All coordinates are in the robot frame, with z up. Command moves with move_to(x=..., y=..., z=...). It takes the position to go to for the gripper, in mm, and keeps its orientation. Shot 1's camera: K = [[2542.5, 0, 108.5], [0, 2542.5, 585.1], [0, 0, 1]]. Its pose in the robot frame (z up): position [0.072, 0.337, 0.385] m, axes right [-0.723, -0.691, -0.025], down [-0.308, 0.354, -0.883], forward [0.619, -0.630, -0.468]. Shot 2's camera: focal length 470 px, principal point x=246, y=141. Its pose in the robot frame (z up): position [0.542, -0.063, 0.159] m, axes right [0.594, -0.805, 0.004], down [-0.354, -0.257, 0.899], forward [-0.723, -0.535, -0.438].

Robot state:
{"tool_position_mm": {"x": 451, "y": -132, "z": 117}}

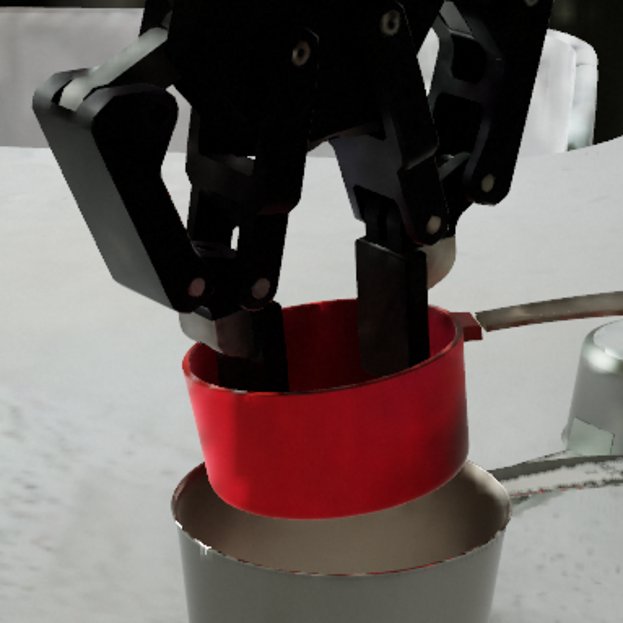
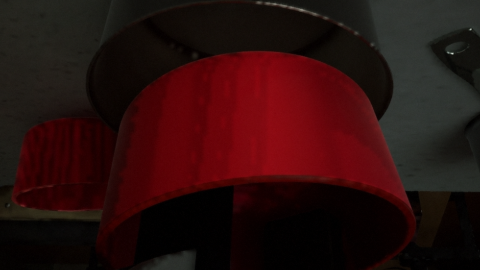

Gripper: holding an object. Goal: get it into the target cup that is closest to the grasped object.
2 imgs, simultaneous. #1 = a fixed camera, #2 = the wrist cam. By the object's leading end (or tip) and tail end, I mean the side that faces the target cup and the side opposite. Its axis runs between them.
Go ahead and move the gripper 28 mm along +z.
move_to(x=451, y=-132, z=145)
